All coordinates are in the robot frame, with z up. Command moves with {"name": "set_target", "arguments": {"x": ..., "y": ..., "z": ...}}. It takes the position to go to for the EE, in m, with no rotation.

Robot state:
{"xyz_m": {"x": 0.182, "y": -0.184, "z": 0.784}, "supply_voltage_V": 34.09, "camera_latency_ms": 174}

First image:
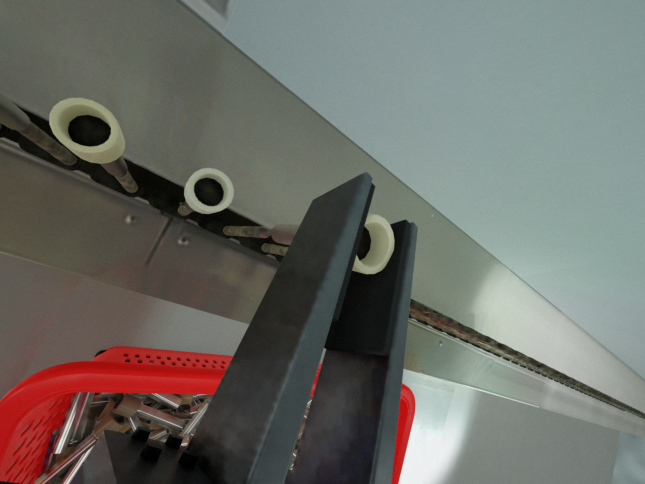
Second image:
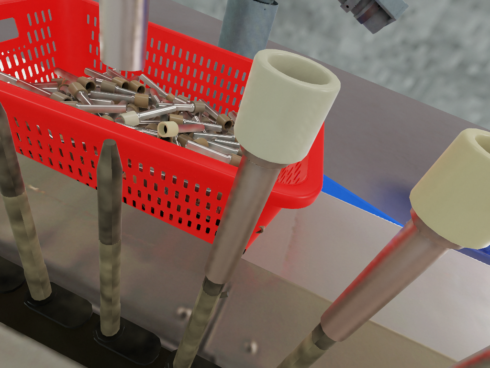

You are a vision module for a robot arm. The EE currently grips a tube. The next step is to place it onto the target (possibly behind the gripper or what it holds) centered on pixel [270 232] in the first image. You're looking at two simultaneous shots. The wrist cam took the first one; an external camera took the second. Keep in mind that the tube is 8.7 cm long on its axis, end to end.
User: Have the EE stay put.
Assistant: {"name": "set_target", "arguments": {"x": 0.182, "y": -0.184, "z": 0.784}}
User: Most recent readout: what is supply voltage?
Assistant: 34.09 V
